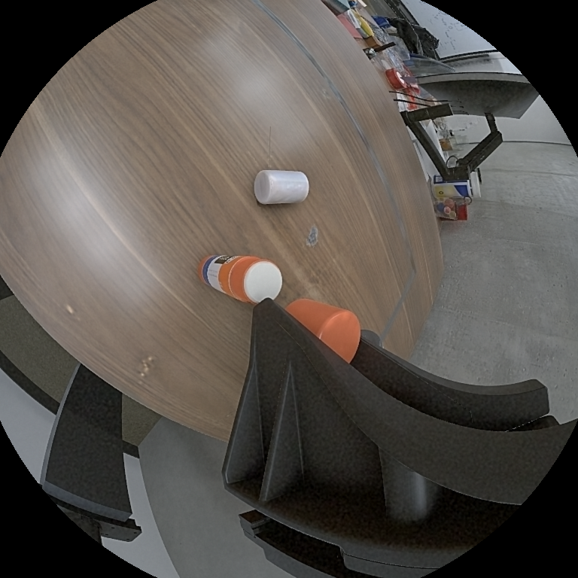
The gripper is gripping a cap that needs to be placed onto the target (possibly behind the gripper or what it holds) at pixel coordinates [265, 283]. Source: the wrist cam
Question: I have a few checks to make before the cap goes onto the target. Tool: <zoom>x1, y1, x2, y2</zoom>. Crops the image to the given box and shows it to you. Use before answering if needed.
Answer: <zoom>230, 220, 370, 360</zoom>
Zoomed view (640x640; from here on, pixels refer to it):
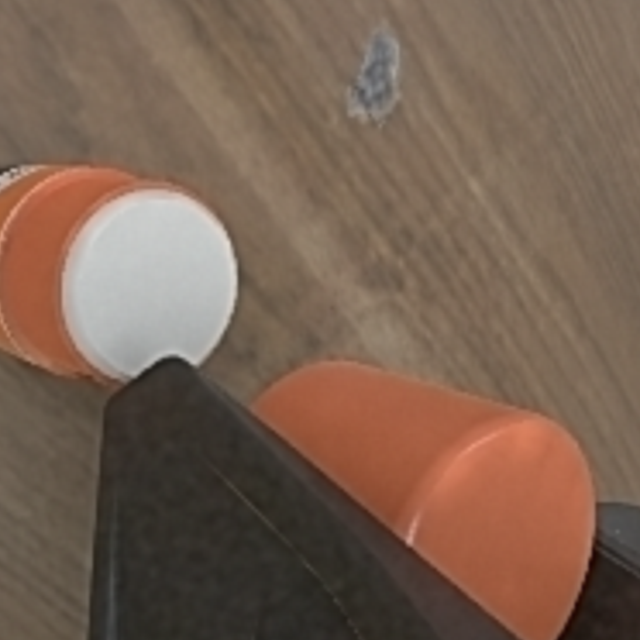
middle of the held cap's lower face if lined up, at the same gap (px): (303, 324)
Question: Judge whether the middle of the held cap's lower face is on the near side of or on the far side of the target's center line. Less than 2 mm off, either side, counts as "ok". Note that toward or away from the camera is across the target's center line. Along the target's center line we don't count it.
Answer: far side
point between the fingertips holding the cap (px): (252, 398)
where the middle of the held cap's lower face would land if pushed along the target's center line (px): (179, 433)
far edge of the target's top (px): (235, 320)
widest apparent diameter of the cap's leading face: 275 px
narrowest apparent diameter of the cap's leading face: 199 px
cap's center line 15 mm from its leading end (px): (427, 542)
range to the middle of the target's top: 11.4 cm
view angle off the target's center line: 31.5°
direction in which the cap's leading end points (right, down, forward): [-0.59, -0.15, 0.79]
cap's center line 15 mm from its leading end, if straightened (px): (427, 542)
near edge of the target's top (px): (77, 256)
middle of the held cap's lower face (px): (319, 495)
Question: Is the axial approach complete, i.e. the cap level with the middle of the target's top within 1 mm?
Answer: no
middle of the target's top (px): (160, 289)
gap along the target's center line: 26 mm
